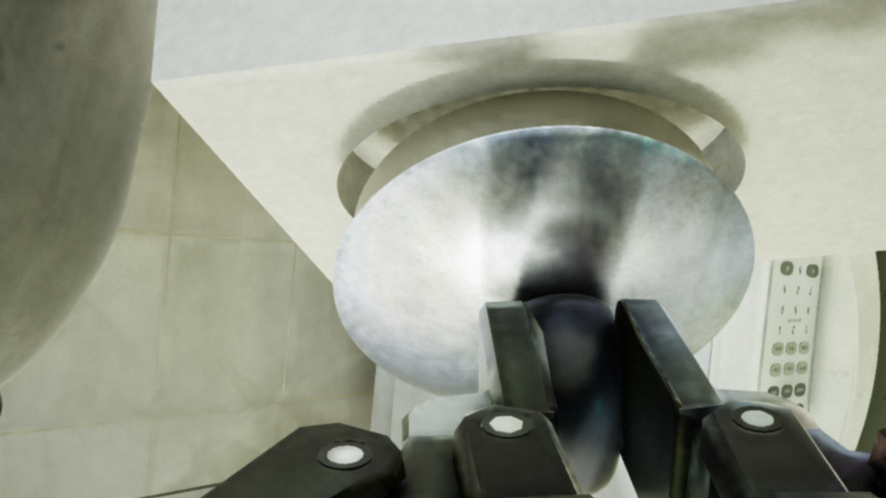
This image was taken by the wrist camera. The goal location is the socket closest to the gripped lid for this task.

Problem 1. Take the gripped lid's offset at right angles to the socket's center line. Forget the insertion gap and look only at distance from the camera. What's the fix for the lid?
Move it away from the camera.
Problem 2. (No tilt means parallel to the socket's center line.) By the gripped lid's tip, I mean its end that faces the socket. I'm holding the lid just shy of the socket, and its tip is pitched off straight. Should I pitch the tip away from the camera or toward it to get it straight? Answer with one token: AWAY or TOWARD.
TOWARD
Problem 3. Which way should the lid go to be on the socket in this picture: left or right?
right
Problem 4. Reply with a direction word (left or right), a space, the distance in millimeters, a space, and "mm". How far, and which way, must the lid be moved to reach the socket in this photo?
right 1 mm
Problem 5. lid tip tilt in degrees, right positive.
-3
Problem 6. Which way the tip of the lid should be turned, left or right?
It should be turned to the right.
